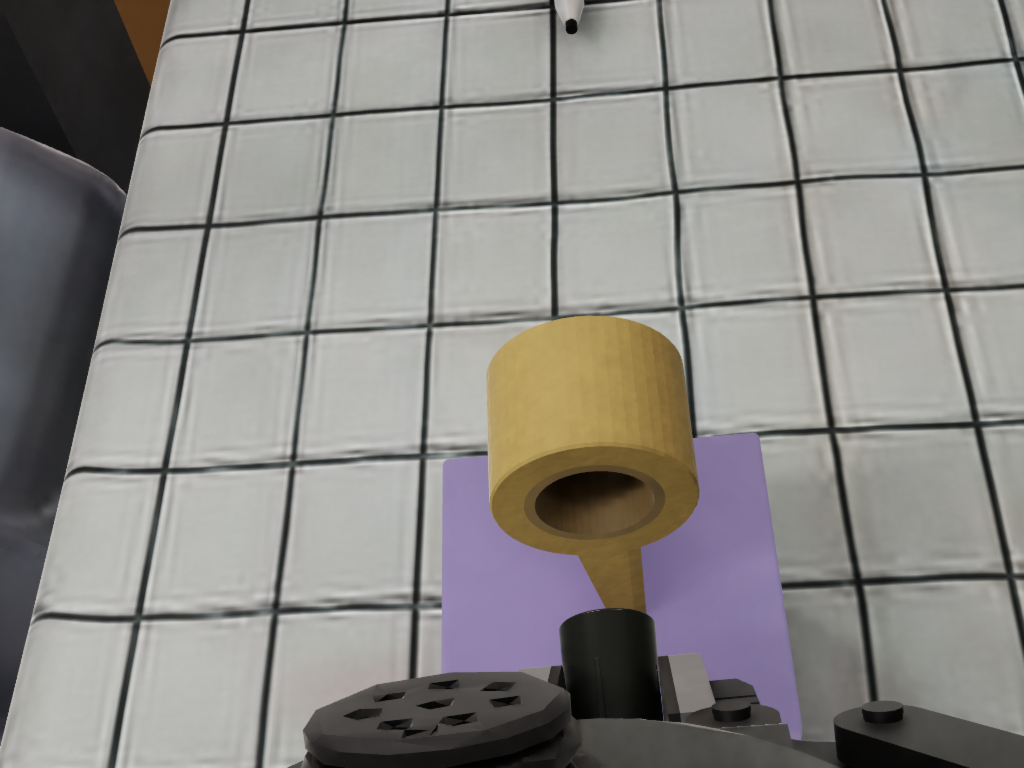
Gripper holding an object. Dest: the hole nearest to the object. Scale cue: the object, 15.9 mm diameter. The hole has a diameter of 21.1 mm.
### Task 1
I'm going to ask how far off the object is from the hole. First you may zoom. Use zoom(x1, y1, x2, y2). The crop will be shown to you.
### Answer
zoom(430, 348, 850, 768)
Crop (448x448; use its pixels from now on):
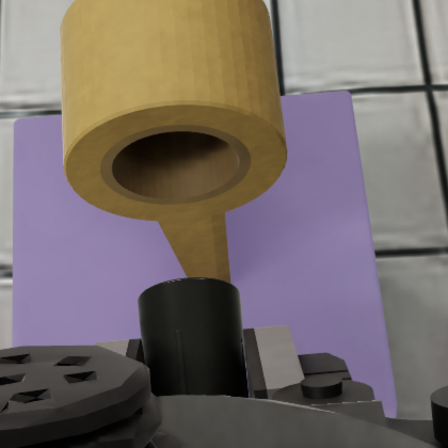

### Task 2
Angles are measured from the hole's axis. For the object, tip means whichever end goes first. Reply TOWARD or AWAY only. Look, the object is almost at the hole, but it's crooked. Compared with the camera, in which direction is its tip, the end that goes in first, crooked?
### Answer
TOWARD

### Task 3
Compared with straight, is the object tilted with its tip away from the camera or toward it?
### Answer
It's tilted with its tip toward the camera.

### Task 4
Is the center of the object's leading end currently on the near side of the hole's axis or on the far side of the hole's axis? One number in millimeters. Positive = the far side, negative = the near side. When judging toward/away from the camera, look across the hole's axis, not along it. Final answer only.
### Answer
-3.0

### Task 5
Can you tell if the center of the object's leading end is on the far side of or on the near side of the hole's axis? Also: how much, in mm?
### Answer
near side, 3.0 mm

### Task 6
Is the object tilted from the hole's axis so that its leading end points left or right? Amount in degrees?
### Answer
left, 0.4 degrees

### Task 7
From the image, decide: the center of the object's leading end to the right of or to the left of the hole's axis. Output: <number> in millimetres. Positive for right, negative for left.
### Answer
0.4

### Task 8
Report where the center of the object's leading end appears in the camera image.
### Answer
(188, 296)

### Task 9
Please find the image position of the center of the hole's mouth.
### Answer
(175, 166)

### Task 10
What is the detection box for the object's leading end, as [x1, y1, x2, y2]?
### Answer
[137, 276, 240, 315]

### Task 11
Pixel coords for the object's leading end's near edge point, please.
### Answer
(187, 276)

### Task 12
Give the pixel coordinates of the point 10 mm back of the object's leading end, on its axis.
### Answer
(194, 358)

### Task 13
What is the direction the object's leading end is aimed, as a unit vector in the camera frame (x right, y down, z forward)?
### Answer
[-0.05, -0.85, 0.52]

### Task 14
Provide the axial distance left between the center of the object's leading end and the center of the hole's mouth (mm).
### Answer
25.5 mm

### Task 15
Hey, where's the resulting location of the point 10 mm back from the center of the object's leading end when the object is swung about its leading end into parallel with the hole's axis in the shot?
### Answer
(193, 356)

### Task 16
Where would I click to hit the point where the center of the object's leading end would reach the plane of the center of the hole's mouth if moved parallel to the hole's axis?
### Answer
(177, 156)
